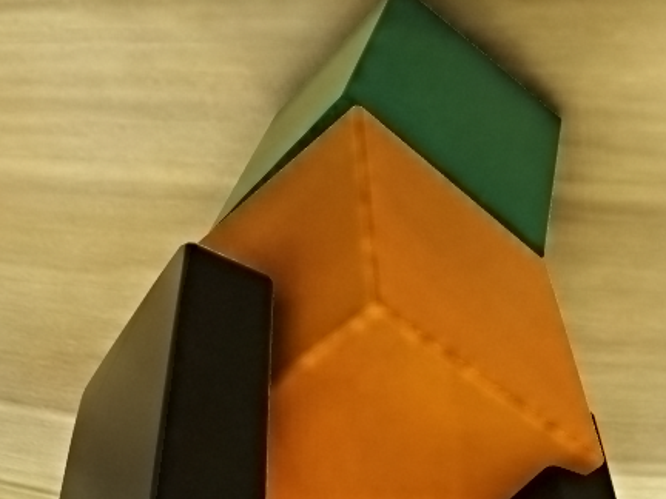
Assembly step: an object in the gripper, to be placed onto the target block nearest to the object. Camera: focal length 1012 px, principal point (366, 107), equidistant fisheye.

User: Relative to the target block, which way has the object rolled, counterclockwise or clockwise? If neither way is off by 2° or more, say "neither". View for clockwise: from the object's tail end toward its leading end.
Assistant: Clockwise
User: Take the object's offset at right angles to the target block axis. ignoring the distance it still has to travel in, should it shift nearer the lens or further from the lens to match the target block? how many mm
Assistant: further from the lens, 2.2 mm
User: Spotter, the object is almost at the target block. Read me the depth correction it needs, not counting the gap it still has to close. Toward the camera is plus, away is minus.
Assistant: -2.2 mm
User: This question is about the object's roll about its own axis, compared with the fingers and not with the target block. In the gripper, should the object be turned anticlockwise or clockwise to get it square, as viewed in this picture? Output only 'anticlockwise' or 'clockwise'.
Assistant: anticlockwise
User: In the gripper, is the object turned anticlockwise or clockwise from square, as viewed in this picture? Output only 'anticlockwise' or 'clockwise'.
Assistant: clockwise
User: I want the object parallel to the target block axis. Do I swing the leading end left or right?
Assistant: Right
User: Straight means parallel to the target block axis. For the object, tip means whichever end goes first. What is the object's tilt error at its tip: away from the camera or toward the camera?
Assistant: The tip is off by 5° away from the camera.
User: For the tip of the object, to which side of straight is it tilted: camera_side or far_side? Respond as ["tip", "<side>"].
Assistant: ["tip", "far_side"]
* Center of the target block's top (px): (367, 250)
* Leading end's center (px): (356, 267)
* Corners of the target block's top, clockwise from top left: (342, 94), (548, 257), (387, 375), (201, 240)
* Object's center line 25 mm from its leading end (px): (372, 475)
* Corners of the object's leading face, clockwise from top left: (162, 270), (357, 99), (547, 260), (356, 398)
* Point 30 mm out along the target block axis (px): (281, 485)
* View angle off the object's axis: 40°
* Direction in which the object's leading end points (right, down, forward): [-0.06, -0.52, 0.85]
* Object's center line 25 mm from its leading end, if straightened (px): (280, 471)
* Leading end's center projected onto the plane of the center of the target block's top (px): (369, 233)
